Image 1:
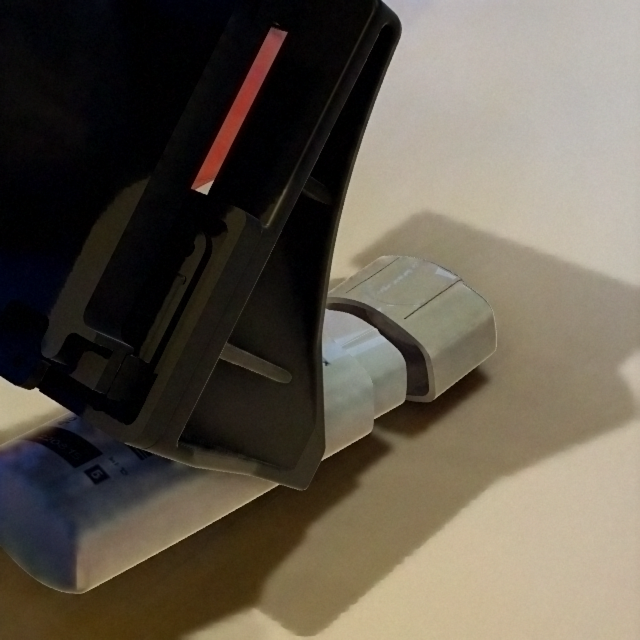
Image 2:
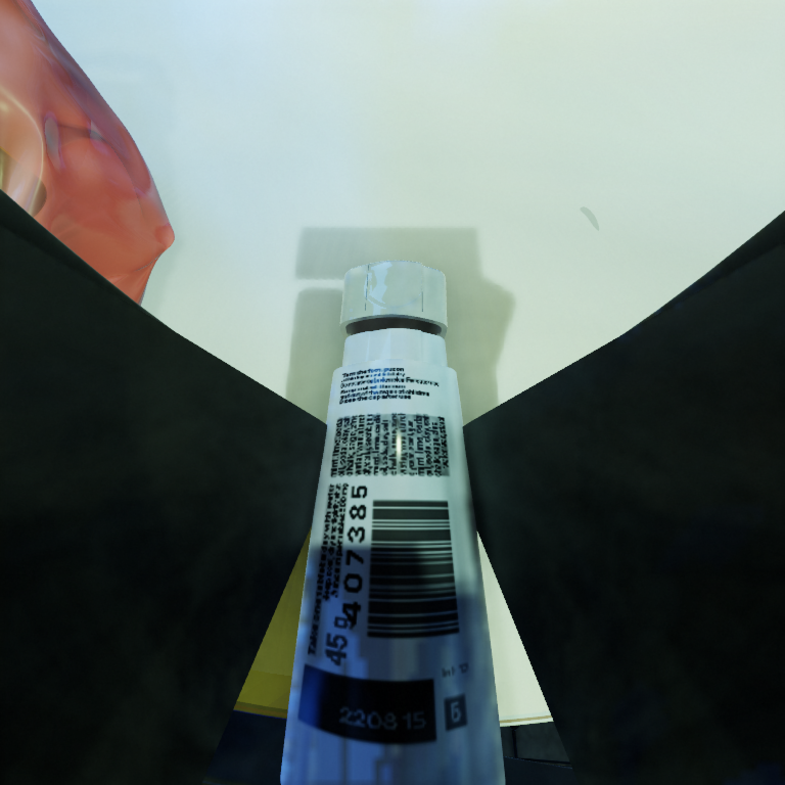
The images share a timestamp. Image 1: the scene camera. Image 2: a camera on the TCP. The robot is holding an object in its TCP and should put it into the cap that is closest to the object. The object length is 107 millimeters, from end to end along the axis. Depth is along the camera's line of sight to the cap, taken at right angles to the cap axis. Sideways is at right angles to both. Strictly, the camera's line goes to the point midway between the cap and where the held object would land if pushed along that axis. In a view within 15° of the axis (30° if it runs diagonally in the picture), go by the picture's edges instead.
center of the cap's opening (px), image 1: (374,348)
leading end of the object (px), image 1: (352,355)
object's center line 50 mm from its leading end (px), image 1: (213,427)
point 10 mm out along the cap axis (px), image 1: (349,366)
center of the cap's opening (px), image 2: (393,334)
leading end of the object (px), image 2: (394,349)
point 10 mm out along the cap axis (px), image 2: (393,355)
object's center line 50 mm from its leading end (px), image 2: (394,477)
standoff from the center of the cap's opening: 8.8 mm
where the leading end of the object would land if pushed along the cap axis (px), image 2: (395,330)
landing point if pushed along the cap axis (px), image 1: (374,339)
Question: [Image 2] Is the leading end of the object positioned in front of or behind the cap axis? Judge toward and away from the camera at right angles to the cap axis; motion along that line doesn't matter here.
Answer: in front
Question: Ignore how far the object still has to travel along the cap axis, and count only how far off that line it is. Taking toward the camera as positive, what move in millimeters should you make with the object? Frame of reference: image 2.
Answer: -3.5 mm
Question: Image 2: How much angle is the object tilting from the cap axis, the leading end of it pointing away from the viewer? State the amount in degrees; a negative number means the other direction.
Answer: 11
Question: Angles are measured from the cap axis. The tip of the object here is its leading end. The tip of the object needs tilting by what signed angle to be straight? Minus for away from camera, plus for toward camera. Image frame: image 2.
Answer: +11°
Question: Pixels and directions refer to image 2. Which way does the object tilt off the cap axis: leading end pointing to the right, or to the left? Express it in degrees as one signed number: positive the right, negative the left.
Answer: -1
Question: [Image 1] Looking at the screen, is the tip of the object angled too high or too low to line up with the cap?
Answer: Too low
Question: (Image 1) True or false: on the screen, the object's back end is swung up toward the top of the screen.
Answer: True
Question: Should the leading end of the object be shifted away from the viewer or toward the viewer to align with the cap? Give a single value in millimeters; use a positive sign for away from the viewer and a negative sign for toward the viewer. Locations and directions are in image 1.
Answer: 3.0
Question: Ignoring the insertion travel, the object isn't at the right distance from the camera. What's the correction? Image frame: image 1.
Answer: Move it farther from the camera.
